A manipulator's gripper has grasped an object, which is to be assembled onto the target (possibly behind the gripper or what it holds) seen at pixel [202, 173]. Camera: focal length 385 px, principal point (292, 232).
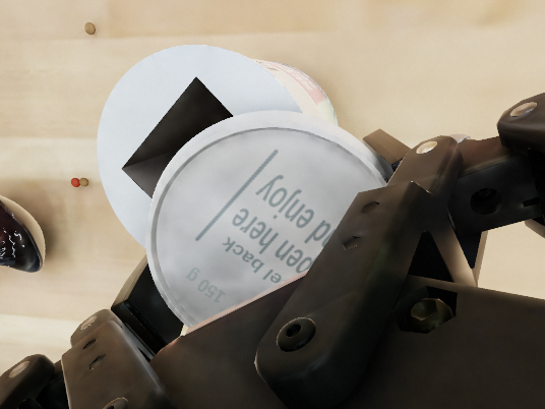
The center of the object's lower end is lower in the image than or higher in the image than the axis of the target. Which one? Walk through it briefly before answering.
Leading end at (276, 241), target at (202, 173)
Gap along the axis ≈ 7.3 mm
Pushed straight on, it lands at (280, 233)
Its miss has a component of 56.2 px down in the image
Scale that way ≈ 2.92 px/mm
Offset = 56.2 / 2.92 = 19.2 mm
So: lower
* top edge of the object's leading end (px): (274, 110)
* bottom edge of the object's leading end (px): (277, 345)
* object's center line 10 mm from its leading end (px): (275, 254)
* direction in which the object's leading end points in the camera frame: [-0.02, -0.36, 0.93]
